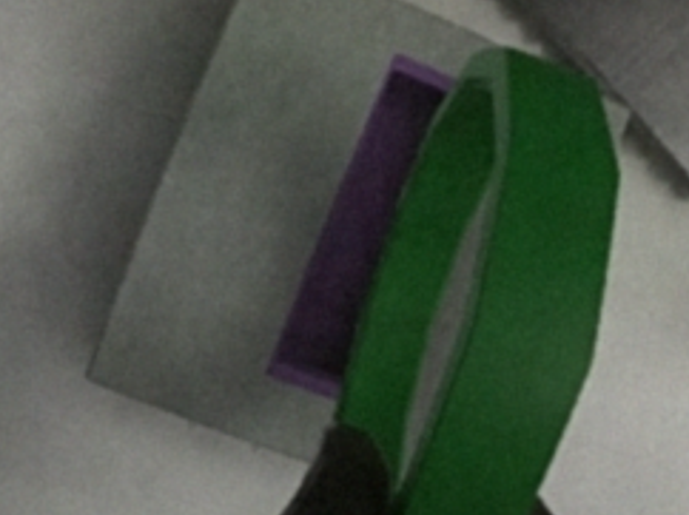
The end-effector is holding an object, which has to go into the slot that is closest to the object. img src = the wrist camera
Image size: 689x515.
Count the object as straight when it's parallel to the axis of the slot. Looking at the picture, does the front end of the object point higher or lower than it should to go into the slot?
higher
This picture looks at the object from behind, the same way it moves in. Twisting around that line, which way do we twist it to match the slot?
Clockwise.
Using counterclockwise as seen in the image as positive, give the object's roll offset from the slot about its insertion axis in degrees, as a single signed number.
5
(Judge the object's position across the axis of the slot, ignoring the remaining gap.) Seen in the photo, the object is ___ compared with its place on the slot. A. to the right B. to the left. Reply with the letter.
A
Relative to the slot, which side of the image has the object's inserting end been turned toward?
Right
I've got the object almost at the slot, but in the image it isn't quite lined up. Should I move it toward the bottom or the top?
top
